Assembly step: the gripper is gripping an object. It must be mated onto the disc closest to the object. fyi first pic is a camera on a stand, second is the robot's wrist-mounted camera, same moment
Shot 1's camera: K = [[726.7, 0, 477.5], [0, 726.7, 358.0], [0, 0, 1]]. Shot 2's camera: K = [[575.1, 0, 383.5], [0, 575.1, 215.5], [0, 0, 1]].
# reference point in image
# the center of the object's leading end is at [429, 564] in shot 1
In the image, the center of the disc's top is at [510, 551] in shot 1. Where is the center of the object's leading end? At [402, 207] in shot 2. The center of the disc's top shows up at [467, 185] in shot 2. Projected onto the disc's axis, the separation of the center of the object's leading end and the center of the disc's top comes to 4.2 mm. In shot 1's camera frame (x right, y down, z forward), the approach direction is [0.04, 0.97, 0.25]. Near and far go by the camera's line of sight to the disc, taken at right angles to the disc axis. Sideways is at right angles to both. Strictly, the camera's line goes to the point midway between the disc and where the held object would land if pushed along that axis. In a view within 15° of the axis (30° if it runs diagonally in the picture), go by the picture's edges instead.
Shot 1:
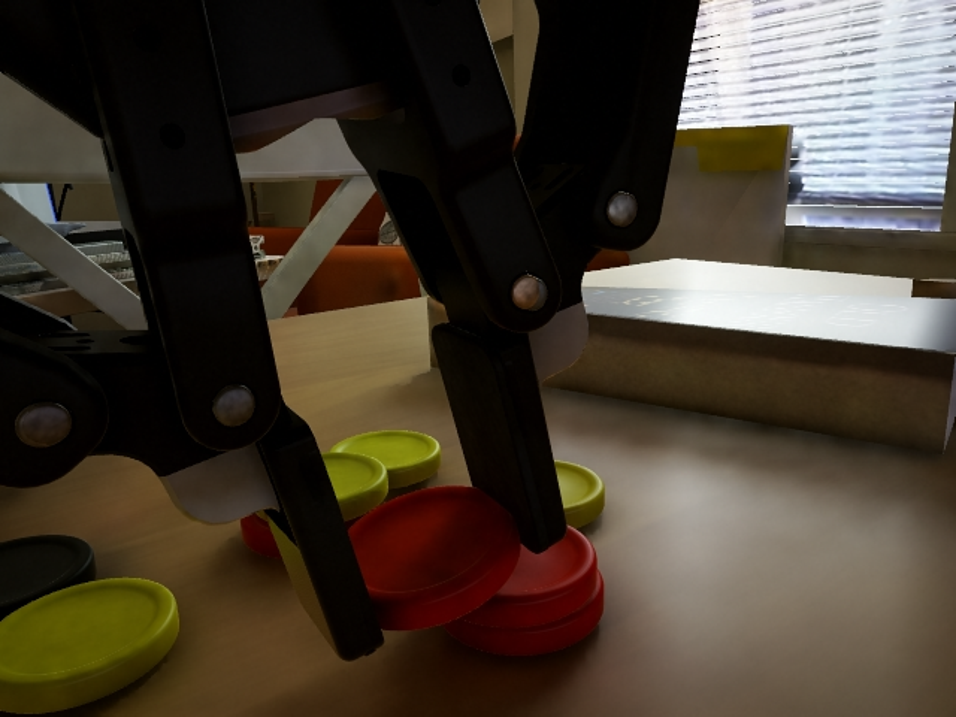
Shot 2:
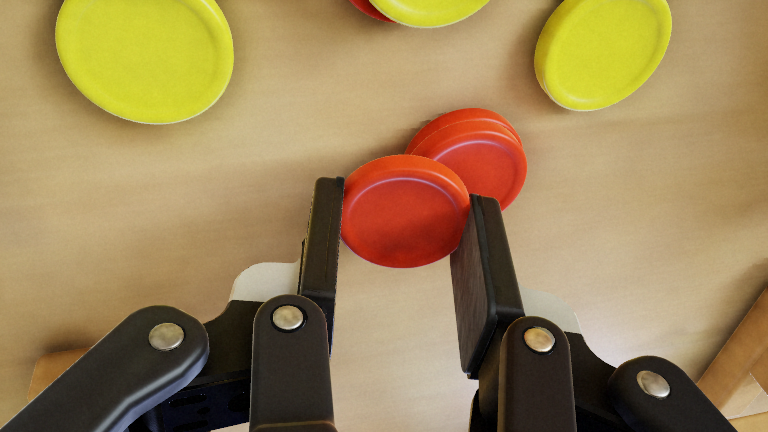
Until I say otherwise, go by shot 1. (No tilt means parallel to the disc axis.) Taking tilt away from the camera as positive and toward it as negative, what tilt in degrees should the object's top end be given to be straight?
+7°
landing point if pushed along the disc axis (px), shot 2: [398, 196]
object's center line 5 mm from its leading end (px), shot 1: [422, 540]
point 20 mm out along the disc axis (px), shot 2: [496, 240]
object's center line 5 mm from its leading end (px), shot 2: [402, 221]
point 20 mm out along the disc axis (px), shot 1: [506, 449]
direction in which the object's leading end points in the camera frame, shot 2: [0.01, -0.66, 0.75]
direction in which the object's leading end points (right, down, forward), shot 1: [0.22, 0.90, 0.36]
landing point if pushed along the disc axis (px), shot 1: [431, 586]
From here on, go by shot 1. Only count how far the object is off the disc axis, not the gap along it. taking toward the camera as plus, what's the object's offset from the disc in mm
+10.5 mm
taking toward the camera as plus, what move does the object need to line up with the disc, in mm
-10.5 mm
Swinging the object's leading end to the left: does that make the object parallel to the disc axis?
yes
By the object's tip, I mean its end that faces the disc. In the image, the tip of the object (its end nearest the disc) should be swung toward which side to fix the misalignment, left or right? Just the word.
left
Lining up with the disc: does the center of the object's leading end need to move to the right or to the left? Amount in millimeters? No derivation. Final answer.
right, 14.3 mm
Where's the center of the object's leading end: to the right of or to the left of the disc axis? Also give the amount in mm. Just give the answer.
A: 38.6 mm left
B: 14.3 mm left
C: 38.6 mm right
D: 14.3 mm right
B
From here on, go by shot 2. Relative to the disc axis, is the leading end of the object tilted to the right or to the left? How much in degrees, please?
right, 12°
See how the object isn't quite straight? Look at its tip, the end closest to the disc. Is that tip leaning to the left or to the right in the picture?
Right
